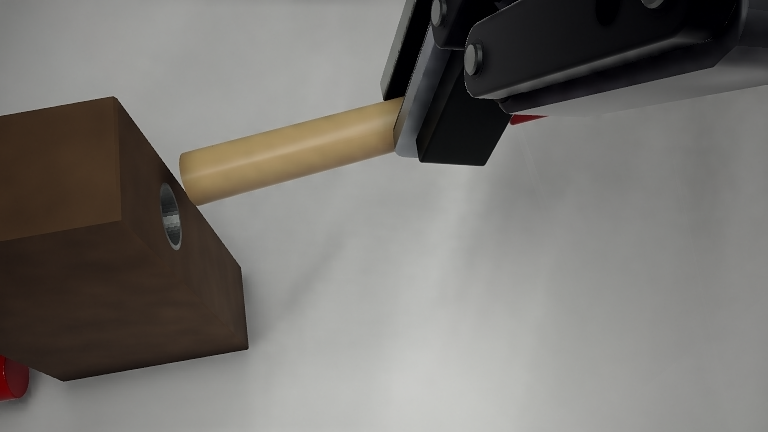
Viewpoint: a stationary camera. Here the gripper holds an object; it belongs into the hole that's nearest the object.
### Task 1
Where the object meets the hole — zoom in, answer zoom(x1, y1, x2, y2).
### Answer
zoom(50, 50, 360, 360)
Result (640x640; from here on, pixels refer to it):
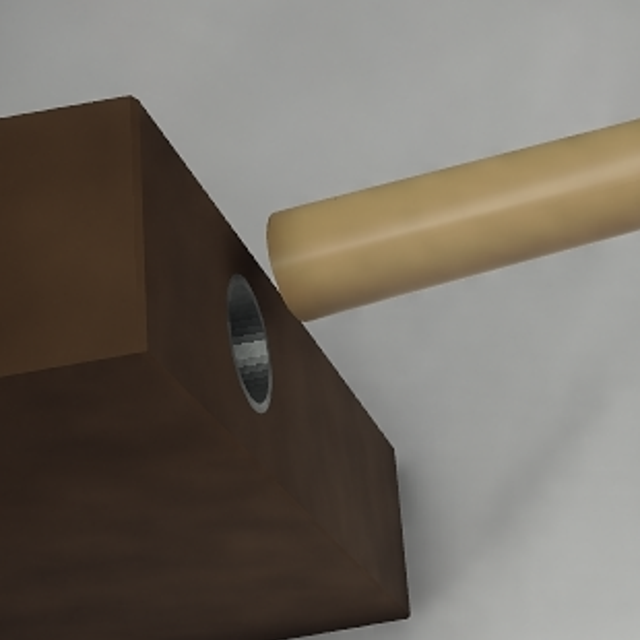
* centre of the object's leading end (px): (291, 267)
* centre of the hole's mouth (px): (249, 343)
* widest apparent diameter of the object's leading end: 115 px
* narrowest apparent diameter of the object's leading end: 38 px
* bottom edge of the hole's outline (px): (261, 403)
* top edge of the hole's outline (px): (238, 282)
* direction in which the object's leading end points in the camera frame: [-0.96, 0.24, 0.11]
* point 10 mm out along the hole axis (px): (339, 327)
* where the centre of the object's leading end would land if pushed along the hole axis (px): (249, 274)
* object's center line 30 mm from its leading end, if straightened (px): (552, 221)
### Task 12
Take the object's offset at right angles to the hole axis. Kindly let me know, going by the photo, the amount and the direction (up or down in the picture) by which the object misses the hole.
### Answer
Up, 7.6 mm
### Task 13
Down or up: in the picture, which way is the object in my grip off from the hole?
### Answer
up
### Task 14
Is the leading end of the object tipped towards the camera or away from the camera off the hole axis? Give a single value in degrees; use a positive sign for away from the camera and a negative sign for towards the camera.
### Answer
6.2
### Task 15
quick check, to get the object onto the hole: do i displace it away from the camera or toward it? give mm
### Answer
toward the camera, 5.4 mm
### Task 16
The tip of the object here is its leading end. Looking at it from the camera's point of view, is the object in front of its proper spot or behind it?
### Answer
behind
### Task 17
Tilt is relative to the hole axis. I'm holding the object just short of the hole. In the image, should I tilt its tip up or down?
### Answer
Up
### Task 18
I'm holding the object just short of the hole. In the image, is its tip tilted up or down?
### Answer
Down
